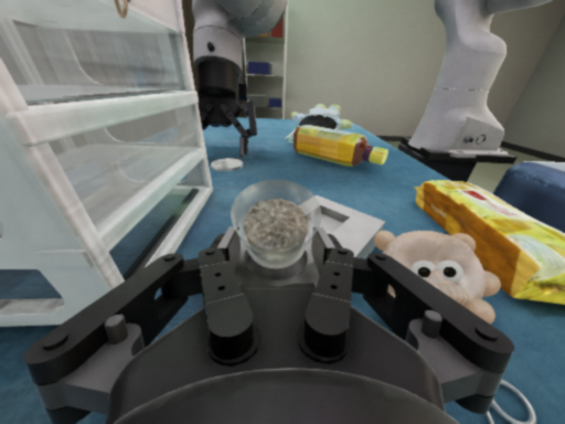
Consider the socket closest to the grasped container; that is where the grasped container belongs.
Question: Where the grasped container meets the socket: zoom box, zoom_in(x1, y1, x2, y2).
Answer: zoom_in(190, 180, 350, 340)
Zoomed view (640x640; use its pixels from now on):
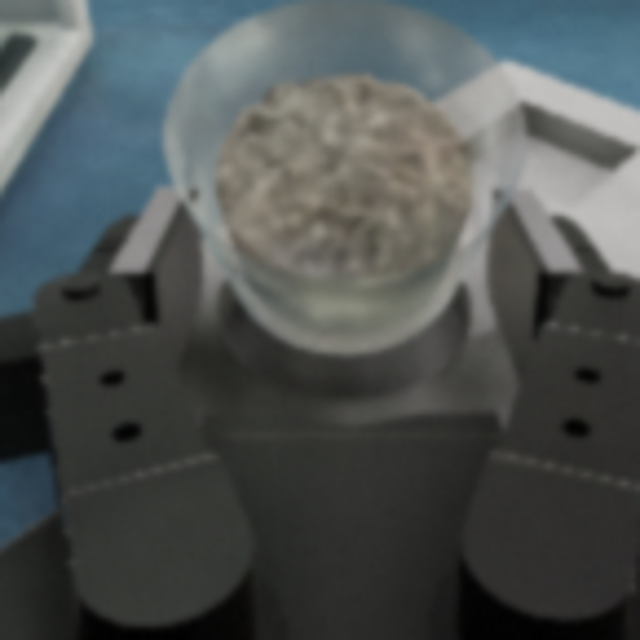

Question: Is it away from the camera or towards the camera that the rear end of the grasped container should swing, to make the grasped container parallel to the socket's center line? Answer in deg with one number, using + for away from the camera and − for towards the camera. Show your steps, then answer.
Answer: If it were straight, the grasped container would be seen about 50° from end-on
It's seen about 31° from end-on
Its rear end leans 50 - 31 = 19° towards the camera, so its lower end points away from the camera
=> 19

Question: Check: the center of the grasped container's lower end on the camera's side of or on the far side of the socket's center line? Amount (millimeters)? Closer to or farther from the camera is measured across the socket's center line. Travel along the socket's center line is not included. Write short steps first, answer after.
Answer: Lower end at x=345, y=247, socket at x=344, y=298
Gap along the axis ≈ 8.3 mm
Pushed straight in, it lands at x=344, y=278
Its miss has a component of 20.7 px away from the camera
Scale that way ≈ 3.35 px/mm
Offset = 20.7 / 3.35 = 6.2 mm
=> 6.2 mm to the far side

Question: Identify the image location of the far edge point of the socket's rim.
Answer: x=346, y=220

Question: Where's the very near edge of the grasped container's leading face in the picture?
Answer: x=342, y=358

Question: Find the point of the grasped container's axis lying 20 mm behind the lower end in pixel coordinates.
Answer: x=345, y=190

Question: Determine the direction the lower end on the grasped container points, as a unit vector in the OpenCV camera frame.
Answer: [-0.03, 0.63, 0.77]

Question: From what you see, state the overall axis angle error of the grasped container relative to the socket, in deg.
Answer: 19
